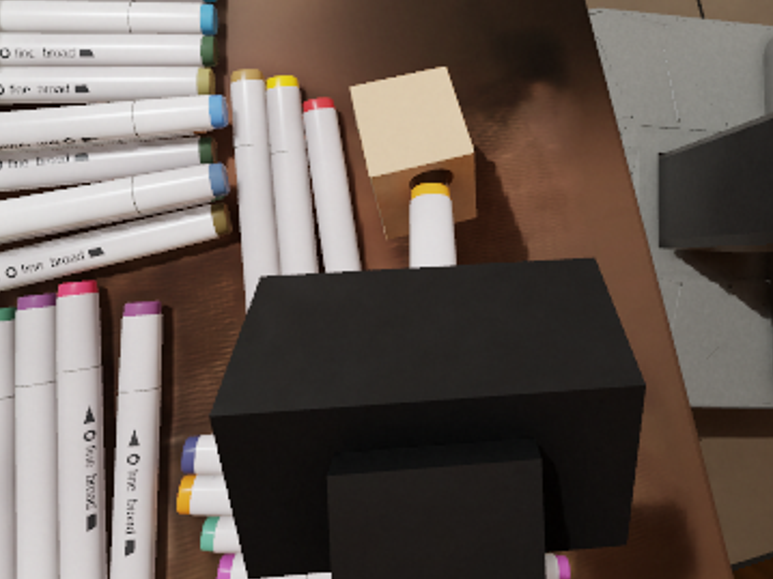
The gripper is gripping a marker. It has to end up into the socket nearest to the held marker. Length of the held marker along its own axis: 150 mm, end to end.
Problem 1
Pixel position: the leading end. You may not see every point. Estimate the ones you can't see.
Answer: (430, 191)

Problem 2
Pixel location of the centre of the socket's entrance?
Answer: (431, 181)

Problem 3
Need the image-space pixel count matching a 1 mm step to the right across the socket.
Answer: 2.7

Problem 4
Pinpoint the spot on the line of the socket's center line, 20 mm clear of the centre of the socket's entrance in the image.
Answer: (444, 226)

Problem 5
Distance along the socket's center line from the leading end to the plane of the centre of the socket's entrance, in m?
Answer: 0.002 m

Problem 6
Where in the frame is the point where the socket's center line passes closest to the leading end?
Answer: (432, 185)

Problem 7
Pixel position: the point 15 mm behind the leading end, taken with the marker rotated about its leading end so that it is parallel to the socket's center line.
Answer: (439, 225)

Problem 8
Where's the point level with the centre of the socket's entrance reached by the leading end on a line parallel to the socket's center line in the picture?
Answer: (429, 187)

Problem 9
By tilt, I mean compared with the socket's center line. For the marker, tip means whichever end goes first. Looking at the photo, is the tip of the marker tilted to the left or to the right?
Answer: To the right.

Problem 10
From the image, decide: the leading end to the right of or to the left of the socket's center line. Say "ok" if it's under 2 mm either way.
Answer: ok

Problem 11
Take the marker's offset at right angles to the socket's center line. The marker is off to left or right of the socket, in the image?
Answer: Left
